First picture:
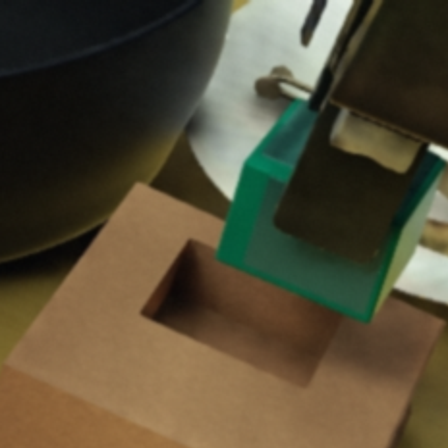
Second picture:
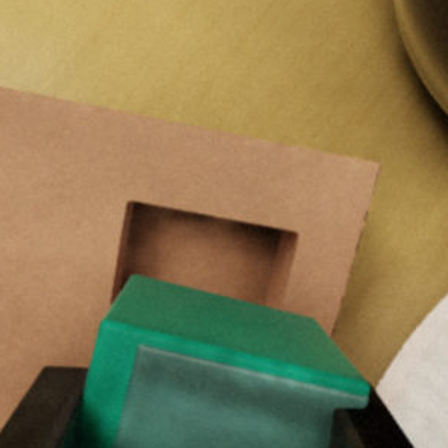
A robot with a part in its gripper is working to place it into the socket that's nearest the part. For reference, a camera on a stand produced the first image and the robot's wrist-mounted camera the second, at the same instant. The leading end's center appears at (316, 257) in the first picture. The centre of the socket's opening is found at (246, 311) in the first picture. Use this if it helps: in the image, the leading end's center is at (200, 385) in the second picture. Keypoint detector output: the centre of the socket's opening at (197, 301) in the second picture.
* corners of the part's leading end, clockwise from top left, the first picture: (266, 192), (414, 254), (368, 326), (213, 260)
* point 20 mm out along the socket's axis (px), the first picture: (276, 236)
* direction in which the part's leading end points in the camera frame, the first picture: [-0.30, 0.79, 0.53]
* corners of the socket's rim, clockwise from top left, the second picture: (126, 199), (301, 232), (260, 392), (100, 365)
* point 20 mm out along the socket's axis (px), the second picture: (199, 342)
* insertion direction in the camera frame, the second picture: [-0.02, -0.23, 0.97]
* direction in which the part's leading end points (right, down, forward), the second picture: [0.00, -0.16, 0.99]
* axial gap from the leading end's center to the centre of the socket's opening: 18.2 mm
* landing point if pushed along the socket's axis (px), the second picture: (198, 341)
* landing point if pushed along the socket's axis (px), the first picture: (287, 324)
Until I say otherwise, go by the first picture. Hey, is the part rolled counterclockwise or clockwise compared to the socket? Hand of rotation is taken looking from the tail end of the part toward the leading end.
clockwise
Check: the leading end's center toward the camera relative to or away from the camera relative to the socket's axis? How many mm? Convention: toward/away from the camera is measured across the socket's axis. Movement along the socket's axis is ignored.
1.3 mm away
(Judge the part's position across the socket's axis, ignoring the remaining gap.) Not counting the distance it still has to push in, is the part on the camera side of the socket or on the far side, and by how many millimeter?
On the far side, 1.3 mm.
